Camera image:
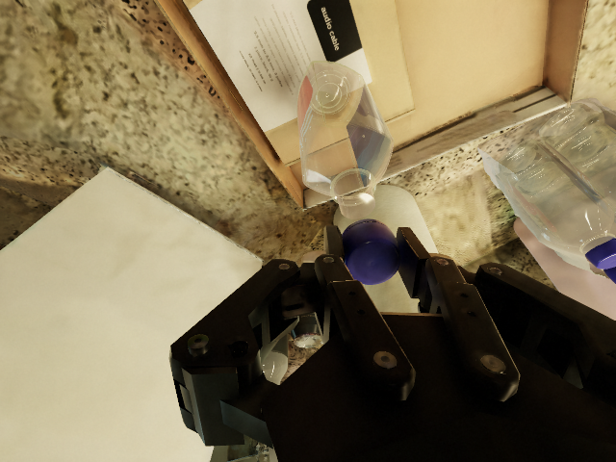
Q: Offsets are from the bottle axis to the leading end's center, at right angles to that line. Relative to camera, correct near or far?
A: Far

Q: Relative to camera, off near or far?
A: Near

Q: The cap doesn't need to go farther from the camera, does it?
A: Yes, it does.

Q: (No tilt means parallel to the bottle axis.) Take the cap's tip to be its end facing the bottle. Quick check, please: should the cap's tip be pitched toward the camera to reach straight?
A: Yes
